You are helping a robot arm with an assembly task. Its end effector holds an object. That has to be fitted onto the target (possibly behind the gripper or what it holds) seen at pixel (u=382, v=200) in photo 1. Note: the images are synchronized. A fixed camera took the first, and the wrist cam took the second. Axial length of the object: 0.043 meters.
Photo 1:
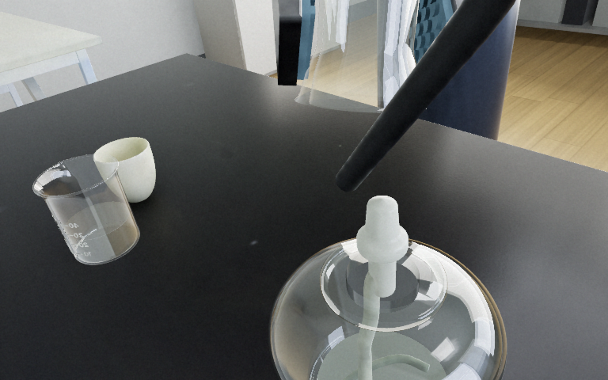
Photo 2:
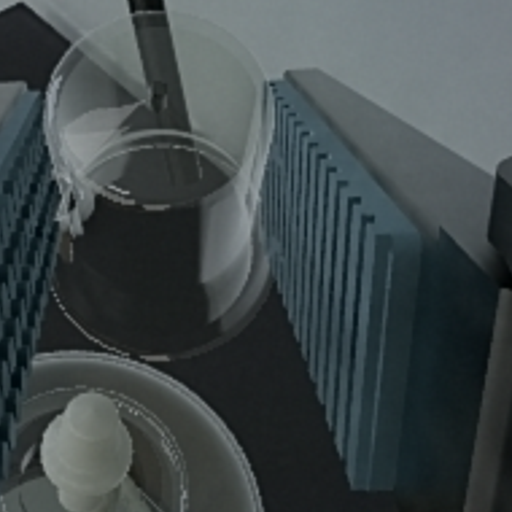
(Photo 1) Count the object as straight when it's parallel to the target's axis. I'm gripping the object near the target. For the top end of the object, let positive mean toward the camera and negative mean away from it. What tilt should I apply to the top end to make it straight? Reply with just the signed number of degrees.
16
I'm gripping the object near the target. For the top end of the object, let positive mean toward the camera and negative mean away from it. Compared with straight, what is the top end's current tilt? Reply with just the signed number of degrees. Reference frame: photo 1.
-16
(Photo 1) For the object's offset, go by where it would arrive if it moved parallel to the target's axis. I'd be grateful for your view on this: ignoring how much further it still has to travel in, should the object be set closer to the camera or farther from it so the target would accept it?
farther
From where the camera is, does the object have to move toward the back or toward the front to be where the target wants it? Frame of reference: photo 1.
back
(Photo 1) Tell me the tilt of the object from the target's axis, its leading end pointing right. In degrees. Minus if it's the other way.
-6
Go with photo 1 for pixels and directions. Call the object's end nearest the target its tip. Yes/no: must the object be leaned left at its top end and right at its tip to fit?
yes
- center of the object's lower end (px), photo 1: [359, 105]
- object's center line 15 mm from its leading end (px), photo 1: [364, 45]
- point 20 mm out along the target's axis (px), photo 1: [382, 146]
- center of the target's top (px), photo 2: [93, 411]
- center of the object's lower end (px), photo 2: [161, 249]
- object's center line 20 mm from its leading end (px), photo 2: [160, 190]
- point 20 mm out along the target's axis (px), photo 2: [101, 357]
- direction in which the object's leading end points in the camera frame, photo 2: [0.03, 0.28, 0.96]
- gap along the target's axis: 37.9 mm
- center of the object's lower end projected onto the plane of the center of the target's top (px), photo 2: [133, 372]
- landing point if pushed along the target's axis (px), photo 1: [362, 218]
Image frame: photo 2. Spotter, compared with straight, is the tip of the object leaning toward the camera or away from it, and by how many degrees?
Away from the camera, 17°
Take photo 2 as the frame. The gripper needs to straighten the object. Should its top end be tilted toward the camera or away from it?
away
